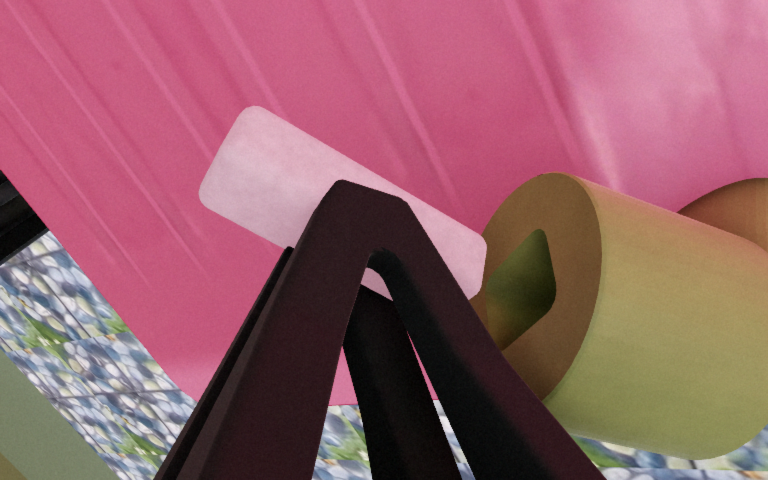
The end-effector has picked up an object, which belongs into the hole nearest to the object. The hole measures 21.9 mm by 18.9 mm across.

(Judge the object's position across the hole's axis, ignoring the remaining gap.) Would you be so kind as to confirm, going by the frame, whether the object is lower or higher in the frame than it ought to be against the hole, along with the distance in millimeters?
Lower, 1.9 mm

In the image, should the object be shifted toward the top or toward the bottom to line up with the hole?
Toward the top

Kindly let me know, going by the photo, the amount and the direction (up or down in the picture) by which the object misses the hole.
Down, 1.9 mm

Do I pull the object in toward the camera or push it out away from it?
Push it out away from the camera, 1.4 mm.

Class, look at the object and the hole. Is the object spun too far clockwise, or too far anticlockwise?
clockwise

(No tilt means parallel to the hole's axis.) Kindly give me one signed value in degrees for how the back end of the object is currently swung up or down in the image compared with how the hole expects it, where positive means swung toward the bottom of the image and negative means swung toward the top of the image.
-12°

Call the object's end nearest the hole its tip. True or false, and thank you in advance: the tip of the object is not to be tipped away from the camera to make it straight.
False

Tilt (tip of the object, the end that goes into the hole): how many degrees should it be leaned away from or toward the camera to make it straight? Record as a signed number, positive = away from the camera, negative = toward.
3°
